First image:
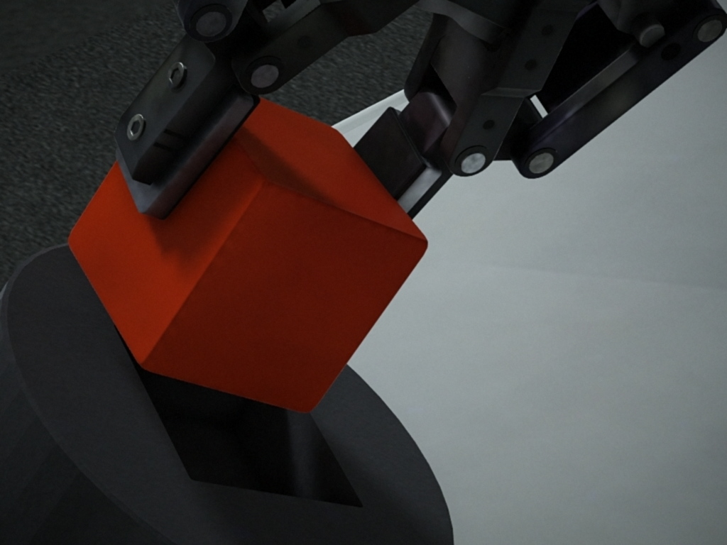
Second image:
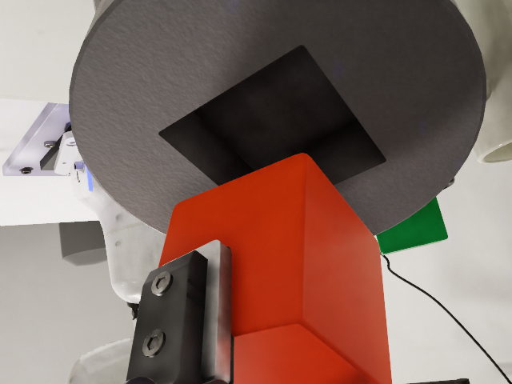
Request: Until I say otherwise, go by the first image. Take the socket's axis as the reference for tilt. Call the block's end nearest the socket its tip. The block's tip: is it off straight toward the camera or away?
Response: Toward, by 5°.
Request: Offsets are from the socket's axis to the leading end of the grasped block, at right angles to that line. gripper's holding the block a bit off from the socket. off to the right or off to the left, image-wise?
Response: to the left
